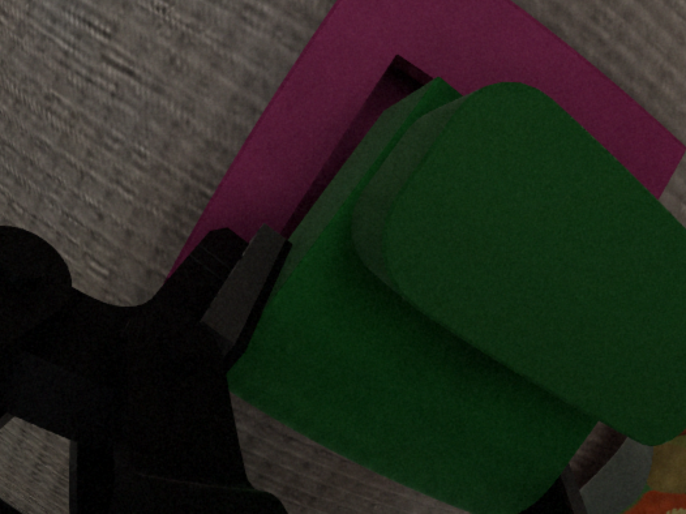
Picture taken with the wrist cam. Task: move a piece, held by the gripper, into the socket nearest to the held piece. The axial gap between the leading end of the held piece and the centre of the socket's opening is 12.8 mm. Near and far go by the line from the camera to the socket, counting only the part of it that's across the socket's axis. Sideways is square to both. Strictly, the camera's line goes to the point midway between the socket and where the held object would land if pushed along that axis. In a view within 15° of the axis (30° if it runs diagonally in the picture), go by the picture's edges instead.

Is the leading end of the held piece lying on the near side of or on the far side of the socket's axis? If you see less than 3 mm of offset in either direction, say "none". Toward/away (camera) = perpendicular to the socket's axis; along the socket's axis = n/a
far side

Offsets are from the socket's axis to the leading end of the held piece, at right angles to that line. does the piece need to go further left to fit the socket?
no

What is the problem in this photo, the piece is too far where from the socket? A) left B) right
A

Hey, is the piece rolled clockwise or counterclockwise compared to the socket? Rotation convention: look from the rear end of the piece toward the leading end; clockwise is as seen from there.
clockwise

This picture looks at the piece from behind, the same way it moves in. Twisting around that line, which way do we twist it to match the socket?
Counterclockwise.

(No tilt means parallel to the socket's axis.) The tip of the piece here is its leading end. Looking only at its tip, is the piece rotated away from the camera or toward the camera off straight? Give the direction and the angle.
Away from the camera, 6.6°

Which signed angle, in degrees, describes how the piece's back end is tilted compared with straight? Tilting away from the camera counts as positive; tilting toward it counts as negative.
-6.6°
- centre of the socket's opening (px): x=433, y=238
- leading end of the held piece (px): x=413, y=303
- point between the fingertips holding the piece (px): x=388, y=361
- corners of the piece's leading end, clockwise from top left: x=385, y=108, x=577, y=262, x=436, y=464, x=216, y=336
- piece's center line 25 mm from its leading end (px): x=451, y=334
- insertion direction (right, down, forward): [-0.11, -0.10, 0.99]
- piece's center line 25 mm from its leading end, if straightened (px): x=434, y=359
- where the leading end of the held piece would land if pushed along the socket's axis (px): x=405, y=282
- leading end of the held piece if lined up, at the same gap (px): x=444, y=255
